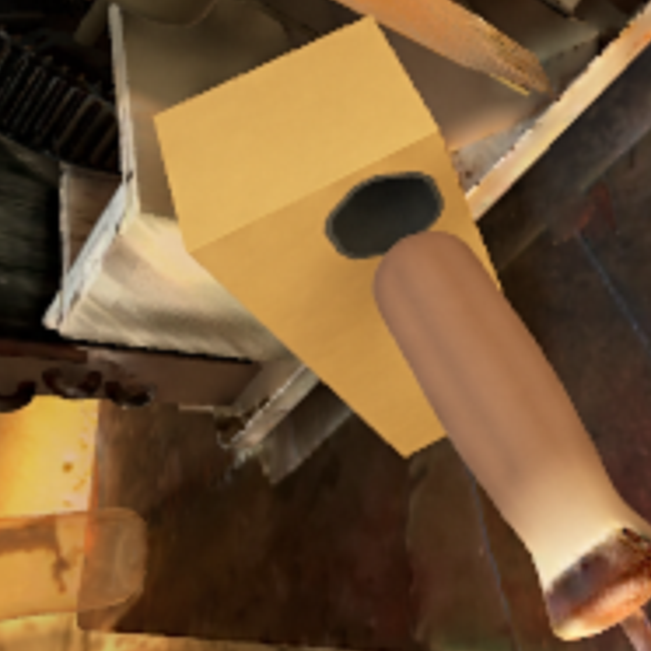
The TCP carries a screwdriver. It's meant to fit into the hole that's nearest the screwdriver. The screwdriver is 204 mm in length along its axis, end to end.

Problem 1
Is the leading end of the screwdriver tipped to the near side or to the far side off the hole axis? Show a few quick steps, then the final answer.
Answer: If it were straight, the screwdriver would be seen about 54° from end-on
It's seen about 60° from end-on
Its rear end leans 60 - 54 = 6° to the far side, so its leading end points to the near side
So: near side

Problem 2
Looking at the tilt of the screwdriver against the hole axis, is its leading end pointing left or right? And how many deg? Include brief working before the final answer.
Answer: Leading end at (410, 254)
50 mm back along its center line: (501, 401)
If it were straight, that would be at (482, 404)
The difference has a component of 18.6 px right
At about 4.08 px/mm, that's 18.6 / 4.08 = 4.6 mm
Its rear end leans asin(4.6 / 50) = 5° that way, so its leading end points left
So: 5° left

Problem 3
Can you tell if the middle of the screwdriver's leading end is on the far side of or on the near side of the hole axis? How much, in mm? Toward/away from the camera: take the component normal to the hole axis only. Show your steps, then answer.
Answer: Leading end at (410, 254), hole at (386, 217)
Gap along the axis ≈ 16.4 mm
Pushed straight in, it lands at (390, 213)
Its miss has a component of 1.5 px to the near side
Scale that way ≈ 2.15 px/mm
Offset = 1.5 / 2.15 = 0.7 mm
So: 0.7 mm to the near side
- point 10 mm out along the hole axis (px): (397, 241)
